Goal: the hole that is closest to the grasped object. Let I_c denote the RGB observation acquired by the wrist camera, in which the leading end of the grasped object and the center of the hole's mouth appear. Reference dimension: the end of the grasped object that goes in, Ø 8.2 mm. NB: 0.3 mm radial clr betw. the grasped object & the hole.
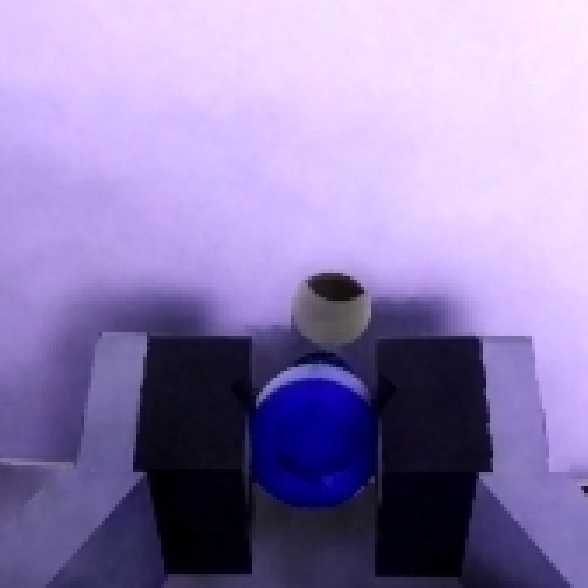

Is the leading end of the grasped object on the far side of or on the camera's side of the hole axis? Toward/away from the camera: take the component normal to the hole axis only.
Far side
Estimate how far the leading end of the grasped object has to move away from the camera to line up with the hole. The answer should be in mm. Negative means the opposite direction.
-8.8
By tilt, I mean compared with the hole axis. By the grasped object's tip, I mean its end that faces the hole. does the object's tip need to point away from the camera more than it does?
no
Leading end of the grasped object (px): (321, 386)
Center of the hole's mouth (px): (330, 310)
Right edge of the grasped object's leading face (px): (356, 392)
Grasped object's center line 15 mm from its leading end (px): (318, 413)
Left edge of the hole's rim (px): (291, 303)
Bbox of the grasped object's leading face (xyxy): [285, 351, 357, 421]
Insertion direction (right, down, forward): [0.13, -0.32, 0.94]
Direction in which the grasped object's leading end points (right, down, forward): [0.08, -0.07, 0.99]
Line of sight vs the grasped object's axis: 11 degrees
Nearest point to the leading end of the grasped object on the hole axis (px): (329, 317)
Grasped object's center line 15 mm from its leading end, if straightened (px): (310, 447)
